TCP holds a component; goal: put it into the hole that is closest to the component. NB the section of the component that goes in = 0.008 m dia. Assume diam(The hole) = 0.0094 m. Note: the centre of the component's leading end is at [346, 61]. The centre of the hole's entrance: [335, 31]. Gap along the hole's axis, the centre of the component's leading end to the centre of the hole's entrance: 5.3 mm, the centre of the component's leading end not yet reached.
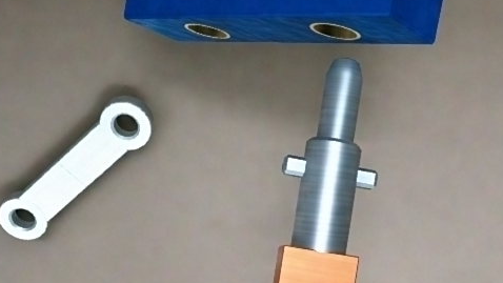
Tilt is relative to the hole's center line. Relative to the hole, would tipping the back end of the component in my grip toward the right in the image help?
No
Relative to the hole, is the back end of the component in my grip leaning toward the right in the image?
Yes
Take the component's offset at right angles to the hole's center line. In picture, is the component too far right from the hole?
Yes
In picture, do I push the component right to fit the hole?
No
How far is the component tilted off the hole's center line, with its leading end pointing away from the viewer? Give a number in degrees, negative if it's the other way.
4
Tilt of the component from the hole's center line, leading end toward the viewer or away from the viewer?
away
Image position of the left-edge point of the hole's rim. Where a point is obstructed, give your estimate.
[313, 27]
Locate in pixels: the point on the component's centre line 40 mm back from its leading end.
[318, 247]
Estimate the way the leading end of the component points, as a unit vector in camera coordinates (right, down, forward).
[0.15, -0.99, -0.02]
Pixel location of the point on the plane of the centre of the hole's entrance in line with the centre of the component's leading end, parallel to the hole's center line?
[351, 36]
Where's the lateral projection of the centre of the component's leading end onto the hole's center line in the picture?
[330, 56]
